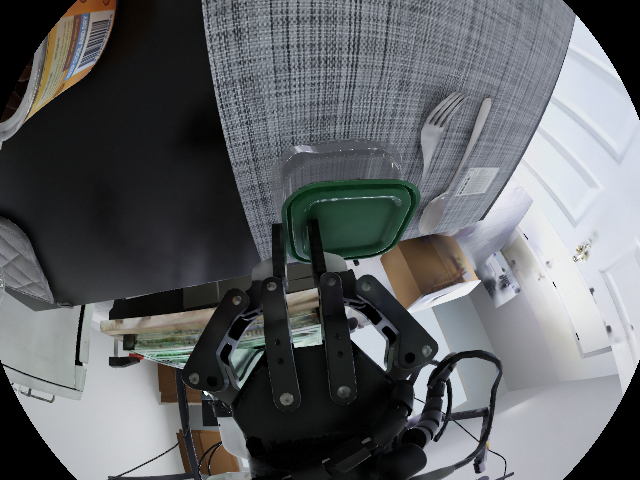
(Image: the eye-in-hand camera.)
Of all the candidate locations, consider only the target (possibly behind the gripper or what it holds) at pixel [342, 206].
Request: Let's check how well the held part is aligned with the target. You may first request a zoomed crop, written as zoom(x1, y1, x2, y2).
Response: zoom(220, 90, 450, 320)
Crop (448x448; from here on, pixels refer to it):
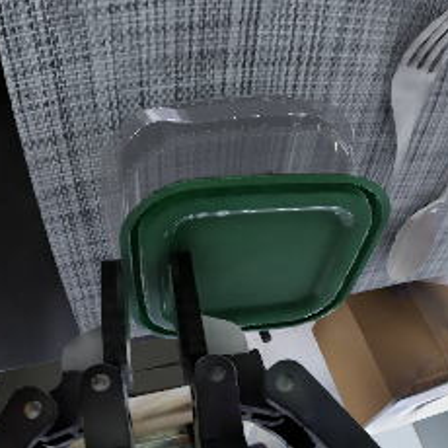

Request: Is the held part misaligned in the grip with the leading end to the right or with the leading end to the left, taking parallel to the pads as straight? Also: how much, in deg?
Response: Unclear from this view: somewhere between 9 deg left and 22 deg right. I'd look again from closer, or from another side.

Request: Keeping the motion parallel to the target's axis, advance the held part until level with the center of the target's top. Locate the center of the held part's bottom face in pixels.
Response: [240, 238]

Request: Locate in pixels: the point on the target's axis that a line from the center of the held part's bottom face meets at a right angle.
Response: [249, 249]

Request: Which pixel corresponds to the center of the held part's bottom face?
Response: [250, 261]

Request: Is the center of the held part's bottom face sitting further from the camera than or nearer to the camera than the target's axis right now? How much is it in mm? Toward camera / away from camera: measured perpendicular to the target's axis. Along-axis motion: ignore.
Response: 6.7 mm further

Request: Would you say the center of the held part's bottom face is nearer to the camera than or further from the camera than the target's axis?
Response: further

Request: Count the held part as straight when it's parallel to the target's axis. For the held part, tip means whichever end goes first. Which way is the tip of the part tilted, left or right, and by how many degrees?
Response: Right, 7 degrees

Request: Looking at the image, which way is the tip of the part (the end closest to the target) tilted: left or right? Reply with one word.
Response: right

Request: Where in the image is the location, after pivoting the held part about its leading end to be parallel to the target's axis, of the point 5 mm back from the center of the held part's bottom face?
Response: [255, 272]

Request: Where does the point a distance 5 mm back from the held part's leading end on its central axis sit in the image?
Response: [253, 272]

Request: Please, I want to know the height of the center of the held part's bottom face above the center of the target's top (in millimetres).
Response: 11.7

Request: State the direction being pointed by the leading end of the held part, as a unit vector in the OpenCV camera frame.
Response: [-0.13, -0.83, 0.55]

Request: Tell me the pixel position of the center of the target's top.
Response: [239, 226]
